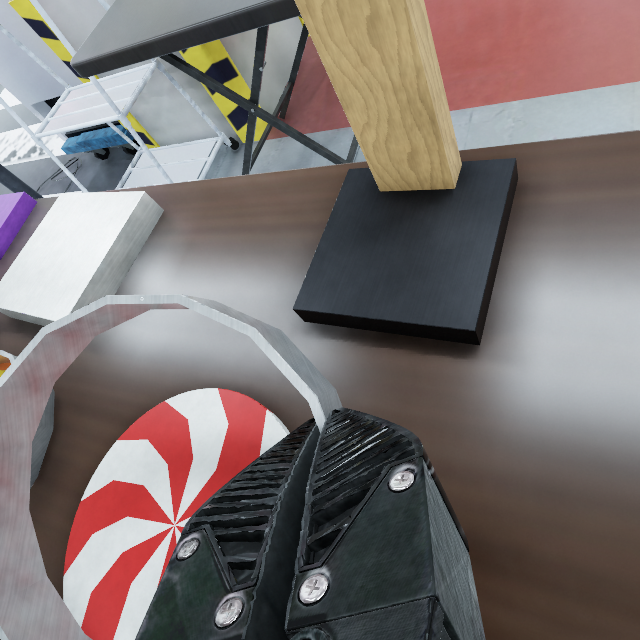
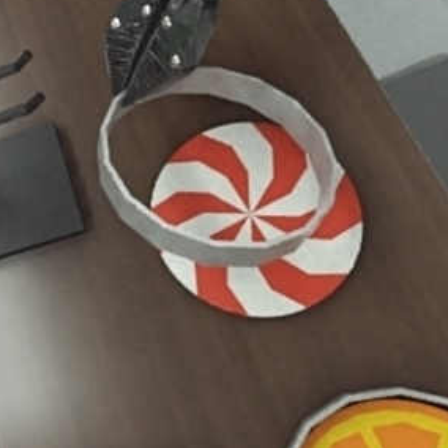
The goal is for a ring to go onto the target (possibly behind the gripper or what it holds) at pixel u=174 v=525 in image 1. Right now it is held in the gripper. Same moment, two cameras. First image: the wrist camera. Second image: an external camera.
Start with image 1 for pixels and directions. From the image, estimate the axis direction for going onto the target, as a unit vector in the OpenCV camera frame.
[0.41, 0.47, 0.78]
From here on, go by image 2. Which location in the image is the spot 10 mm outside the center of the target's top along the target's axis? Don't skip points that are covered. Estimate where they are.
(250, 211)
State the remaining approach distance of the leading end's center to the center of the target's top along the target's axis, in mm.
39.5 mm
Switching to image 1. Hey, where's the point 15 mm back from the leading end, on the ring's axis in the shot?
(152, 505)
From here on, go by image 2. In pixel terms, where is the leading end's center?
(207, 169)
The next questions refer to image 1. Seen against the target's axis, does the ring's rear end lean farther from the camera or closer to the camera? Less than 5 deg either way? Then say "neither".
closer
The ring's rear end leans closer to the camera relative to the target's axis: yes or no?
yes
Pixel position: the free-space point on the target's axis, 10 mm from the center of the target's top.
(159, 522)
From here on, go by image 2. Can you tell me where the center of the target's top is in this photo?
(250, 214)
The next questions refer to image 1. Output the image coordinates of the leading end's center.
(177, 491)
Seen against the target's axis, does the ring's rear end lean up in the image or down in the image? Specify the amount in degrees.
25 deg down
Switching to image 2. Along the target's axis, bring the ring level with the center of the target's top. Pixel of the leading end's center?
(210, 183)
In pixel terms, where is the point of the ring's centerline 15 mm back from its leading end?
(212, 155)
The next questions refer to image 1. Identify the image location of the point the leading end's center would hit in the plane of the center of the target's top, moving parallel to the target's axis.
(236, 508)
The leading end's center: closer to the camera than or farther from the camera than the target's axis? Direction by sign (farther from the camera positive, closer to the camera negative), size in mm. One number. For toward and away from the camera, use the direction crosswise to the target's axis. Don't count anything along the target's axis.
-30.5
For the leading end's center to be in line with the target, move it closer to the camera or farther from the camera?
farther
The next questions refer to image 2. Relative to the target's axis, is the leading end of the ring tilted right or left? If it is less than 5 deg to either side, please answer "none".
left
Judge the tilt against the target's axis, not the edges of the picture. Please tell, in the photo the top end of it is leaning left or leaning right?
right
